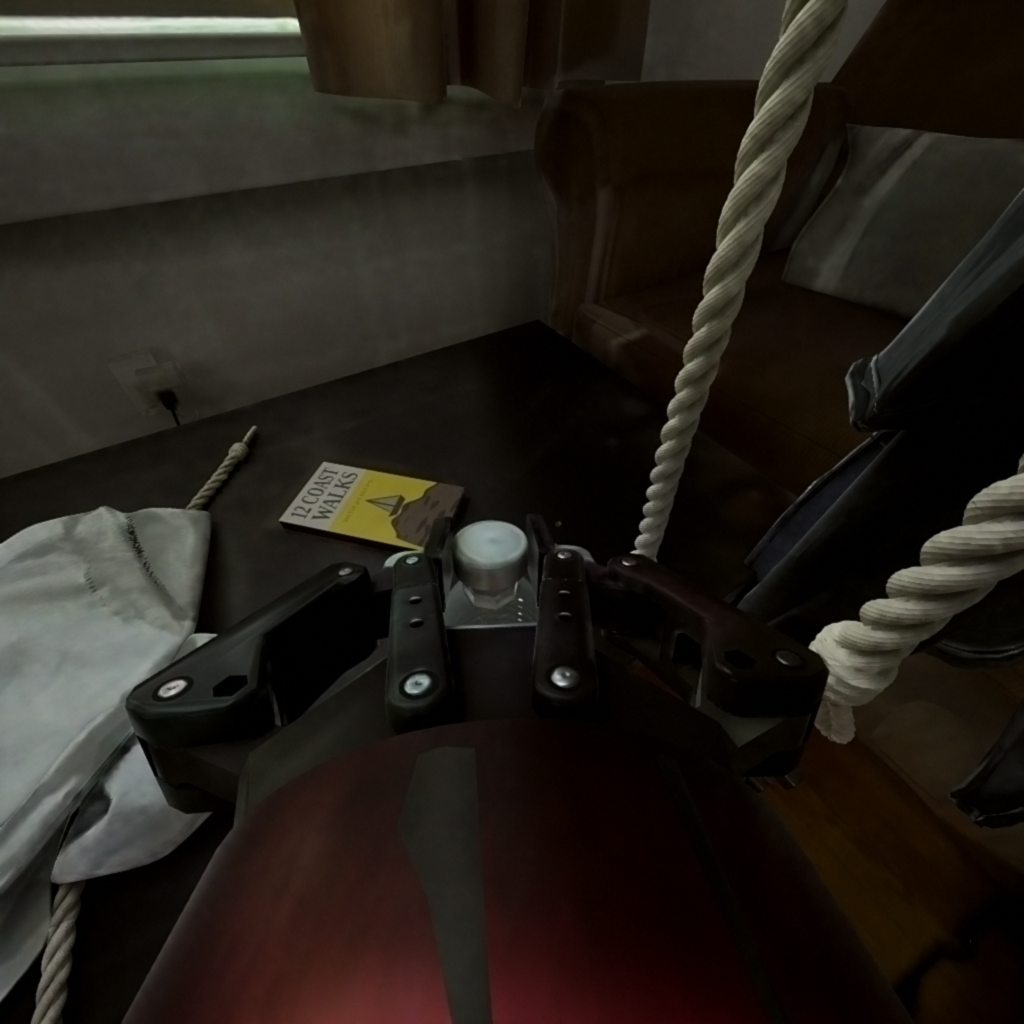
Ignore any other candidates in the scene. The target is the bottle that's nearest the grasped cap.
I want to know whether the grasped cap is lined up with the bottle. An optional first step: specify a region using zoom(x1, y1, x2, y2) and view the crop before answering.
zoom(420, 480, 560, 620)
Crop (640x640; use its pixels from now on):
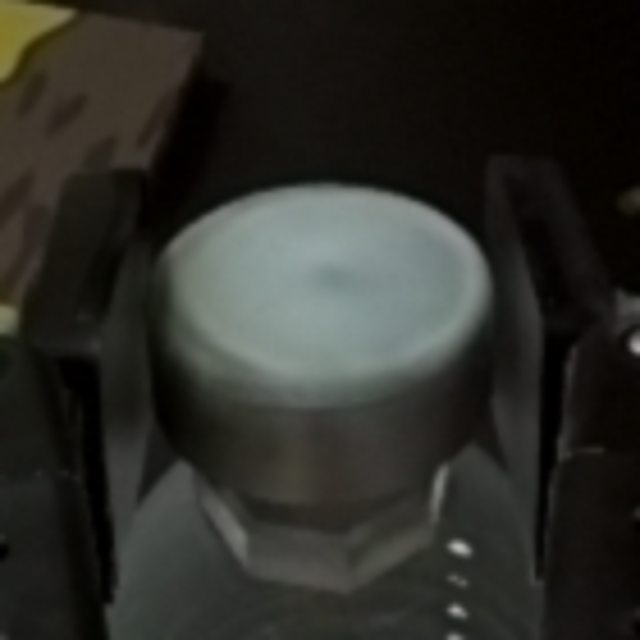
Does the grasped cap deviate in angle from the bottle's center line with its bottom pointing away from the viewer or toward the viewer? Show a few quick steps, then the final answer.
If it were straight, the grasped cap would be seen about 33° from end-on
It's seen about 49° from end-on
Its top leans 49 - 33 = 16° away from the viewer, so its bottom points toward the viewer
Final answer: toward
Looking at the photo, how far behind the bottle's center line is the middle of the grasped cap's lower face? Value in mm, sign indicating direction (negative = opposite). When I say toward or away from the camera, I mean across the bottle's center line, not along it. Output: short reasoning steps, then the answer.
Bottom at [323, 386], bottle at [322, 434]
Gap along the axis ≈ 13.1 mm
Pushed straight on, it lands at [327, 464]
Its miss has a component of 29.8 px toward the viewer
Scale that way ≈ 9.31 px/mm
Offset = 29.8 / 9.31 = 3.2 mm
Final answer: -3.2
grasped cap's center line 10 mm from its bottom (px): [318, 296]
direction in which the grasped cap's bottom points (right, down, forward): [0.01, 0.83, 0.56]
